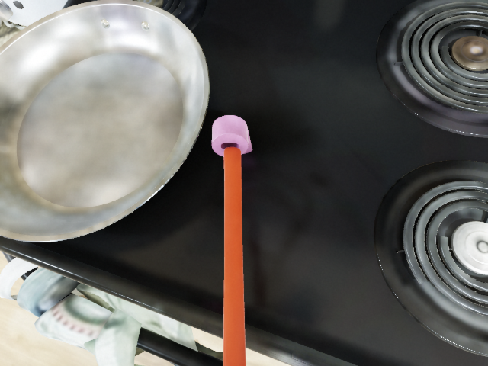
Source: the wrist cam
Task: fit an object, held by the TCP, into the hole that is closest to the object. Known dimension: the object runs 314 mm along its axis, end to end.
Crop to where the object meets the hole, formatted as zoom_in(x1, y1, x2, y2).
zoom_in(180, 110, 280, 210)
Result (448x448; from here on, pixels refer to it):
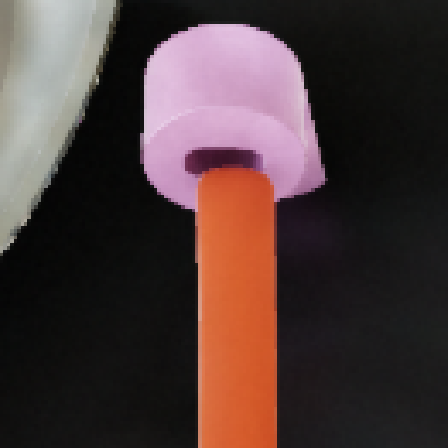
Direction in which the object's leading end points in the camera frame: [-0.03, -0.79, 0.61]
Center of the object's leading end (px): [235, 173]
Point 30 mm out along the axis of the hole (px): [226, 277]
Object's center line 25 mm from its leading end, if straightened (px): [236, 268]
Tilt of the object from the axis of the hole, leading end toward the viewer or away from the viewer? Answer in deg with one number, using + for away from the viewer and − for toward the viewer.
+5
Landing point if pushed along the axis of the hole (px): [235, 163]
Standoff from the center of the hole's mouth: 3 mm
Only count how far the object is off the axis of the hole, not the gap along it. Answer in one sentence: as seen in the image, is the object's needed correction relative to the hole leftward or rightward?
Its needed correction is leftward.
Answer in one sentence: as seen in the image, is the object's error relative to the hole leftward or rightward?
Its error is rightward.
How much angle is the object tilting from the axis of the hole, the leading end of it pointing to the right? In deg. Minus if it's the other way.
0
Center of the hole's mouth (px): [224, 163]
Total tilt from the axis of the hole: 5°
